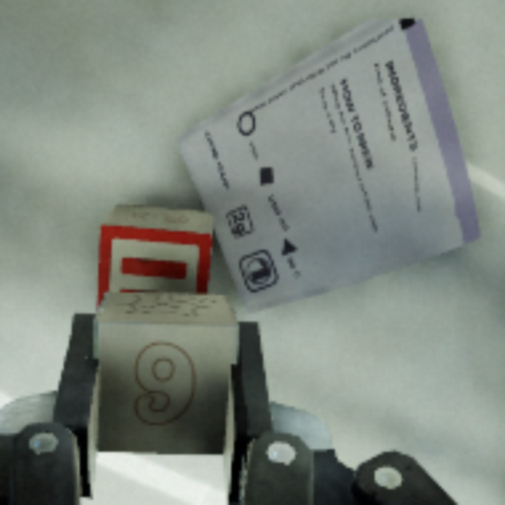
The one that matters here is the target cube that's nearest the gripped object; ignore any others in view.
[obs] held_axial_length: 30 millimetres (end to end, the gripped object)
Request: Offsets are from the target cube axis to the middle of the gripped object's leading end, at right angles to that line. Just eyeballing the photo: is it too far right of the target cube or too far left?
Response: It's too far right.

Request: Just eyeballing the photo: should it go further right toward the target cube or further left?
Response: It should go further left.

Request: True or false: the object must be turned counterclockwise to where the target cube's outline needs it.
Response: False

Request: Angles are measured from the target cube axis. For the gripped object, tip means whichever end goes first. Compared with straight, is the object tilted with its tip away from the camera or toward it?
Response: It's tilted with its tip away from the camera.

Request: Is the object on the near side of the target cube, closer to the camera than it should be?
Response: No

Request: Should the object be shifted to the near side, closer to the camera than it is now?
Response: Yes

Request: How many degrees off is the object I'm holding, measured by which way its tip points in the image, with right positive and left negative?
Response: -2°

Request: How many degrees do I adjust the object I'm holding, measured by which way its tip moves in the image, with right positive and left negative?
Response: 2°
